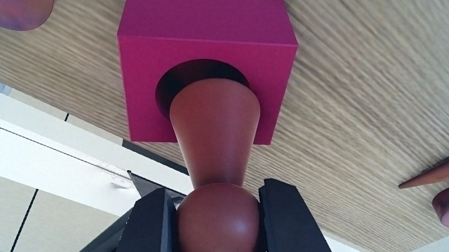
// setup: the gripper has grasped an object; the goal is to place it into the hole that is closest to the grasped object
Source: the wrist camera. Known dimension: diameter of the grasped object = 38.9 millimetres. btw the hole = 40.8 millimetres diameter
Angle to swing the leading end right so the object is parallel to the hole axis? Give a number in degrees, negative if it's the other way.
0
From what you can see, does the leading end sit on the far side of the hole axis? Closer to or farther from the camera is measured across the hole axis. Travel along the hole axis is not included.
Yes
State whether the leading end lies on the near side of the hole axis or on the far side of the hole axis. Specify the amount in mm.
Far side, 7 mm
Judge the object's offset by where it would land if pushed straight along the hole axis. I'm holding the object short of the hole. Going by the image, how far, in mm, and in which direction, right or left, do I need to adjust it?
5 mm, left
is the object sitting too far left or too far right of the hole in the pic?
too far right
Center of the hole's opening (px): (203, 98)
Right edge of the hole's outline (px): (251, 96)
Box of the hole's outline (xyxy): [155, 58, 251, 131]
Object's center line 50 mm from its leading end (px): (220, 213)
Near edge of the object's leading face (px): (214, 76)
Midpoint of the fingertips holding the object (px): (218, 200)
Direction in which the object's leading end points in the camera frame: [-0.05, -0.71, 0.71]
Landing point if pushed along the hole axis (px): (214, 109)
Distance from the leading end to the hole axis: 8 mm
